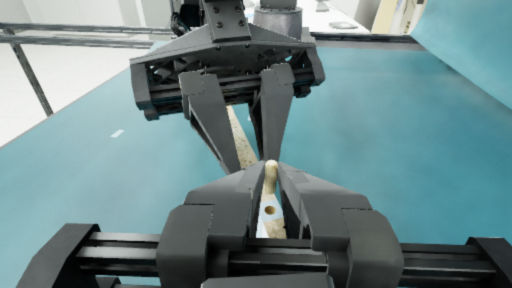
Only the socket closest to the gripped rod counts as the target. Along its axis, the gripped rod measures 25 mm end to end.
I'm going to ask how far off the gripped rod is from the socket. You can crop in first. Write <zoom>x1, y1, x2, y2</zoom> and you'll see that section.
<zoom>220, 140, 320, 240</zoom>
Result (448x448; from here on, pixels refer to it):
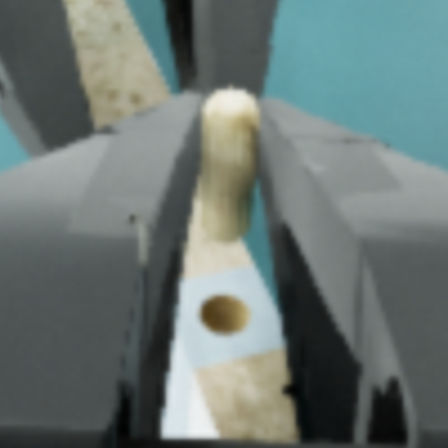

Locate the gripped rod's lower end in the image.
[225, 228]

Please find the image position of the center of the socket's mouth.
[224, 314]

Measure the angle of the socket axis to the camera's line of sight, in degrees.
41°

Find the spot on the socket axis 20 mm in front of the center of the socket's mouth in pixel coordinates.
[229, 221]

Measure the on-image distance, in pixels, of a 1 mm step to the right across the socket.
6.5

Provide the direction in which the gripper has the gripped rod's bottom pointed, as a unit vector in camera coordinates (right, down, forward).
[-0.01, 0.81, 0.59]

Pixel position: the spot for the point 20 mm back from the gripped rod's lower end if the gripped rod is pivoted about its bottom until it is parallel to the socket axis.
[229, 127]

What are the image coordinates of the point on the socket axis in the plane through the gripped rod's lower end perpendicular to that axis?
[227, 252]

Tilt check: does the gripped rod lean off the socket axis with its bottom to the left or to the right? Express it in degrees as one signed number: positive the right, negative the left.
0

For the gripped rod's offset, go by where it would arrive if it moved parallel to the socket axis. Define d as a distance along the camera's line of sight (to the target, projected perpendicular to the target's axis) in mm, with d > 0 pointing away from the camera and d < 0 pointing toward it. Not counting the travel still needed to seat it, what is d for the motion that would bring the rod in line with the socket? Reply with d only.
-4.8
